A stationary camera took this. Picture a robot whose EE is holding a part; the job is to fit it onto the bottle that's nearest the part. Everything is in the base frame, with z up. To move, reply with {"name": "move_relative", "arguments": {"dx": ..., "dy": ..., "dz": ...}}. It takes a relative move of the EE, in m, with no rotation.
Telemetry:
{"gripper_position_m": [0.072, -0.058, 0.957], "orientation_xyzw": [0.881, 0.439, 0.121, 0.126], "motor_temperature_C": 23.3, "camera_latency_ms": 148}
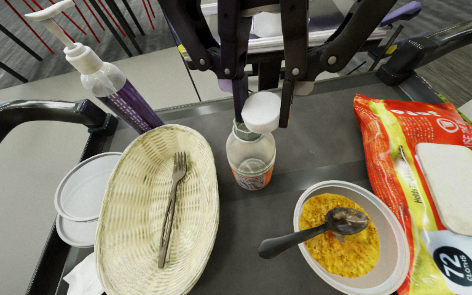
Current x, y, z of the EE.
[0.072, -0.058, 0.957]
